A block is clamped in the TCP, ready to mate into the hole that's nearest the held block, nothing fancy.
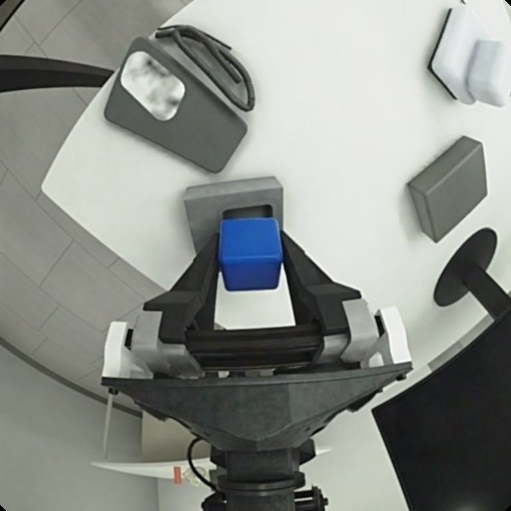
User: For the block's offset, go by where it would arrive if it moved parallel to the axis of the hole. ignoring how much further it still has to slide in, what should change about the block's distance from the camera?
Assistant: make it farther

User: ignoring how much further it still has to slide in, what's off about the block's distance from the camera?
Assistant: it's too close

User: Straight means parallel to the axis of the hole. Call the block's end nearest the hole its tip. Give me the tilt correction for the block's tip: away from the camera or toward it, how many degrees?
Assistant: Away from the camera, 14°

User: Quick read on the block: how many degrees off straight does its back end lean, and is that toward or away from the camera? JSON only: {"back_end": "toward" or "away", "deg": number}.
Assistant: {"back_end": "away", "deg": 14}

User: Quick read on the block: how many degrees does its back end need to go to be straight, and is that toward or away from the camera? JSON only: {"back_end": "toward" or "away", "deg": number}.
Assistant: {"back_end": "toward", "deg": 14}

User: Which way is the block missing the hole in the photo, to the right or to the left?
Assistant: It's missing it to the left.

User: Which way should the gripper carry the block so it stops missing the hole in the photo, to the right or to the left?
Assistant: It should carry it to the right.

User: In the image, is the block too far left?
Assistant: Yes

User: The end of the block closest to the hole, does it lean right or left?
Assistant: It leans right.

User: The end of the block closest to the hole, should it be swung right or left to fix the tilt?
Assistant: It should be swung left.
